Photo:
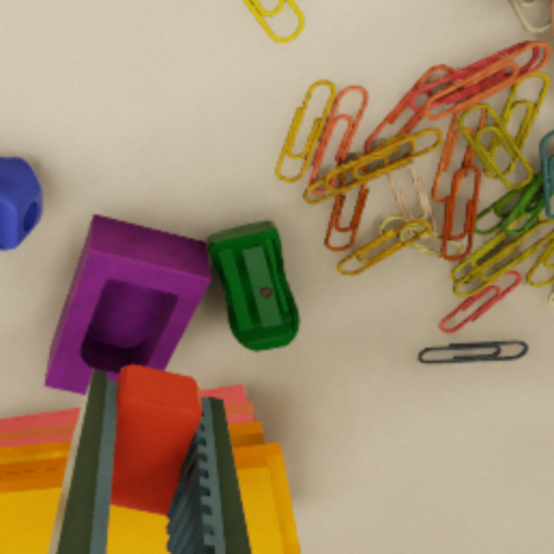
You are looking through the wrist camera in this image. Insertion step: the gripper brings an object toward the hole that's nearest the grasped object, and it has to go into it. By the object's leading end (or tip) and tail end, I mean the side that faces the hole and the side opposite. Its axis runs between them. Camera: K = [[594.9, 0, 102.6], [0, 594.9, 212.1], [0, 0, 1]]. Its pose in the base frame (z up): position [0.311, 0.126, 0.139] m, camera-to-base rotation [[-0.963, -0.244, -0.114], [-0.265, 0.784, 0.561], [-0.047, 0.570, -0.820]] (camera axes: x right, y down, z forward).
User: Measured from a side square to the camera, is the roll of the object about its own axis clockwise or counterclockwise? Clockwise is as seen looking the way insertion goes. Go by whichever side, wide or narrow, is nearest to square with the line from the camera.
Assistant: clockwise

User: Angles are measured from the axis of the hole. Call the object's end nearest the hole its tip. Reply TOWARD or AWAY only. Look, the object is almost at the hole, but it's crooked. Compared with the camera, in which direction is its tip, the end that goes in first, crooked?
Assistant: AWAY

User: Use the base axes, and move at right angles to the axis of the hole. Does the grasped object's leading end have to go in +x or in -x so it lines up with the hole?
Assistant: +x

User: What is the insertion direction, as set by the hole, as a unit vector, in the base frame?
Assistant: [0.00, 0.00, -1.00]

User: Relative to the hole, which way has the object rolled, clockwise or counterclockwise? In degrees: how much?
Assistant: 3 degrees counterclockwise

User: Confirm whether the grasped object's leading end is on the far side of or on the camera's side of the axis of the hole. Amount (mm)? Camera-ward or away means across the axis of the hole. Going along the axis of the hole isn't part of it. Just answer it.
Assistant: 0.2 mm to the far side

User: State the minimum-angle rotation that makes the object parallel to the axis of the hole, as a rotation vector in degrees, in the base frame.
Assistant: [-3, -2, 0]

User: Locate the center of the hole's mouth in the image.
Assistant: (124, 331)

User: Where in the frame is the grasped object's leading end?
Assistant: (143, 417)

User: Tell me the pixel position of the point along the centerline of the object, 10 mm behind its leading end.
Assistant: (142, 452)

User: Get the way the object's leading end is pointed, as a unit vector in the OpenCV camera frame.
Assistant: [0.07, -0.52, 0.85]

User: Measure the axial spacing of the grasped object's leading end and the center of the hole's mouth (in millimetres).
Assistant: 29.1

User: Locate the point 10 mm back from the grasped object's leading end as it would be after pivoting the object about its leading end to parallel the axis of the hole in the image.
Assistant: (143, 454)

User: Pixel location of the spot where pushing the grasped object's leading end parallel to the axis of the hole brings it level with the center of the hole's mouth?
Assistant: (142, 332)
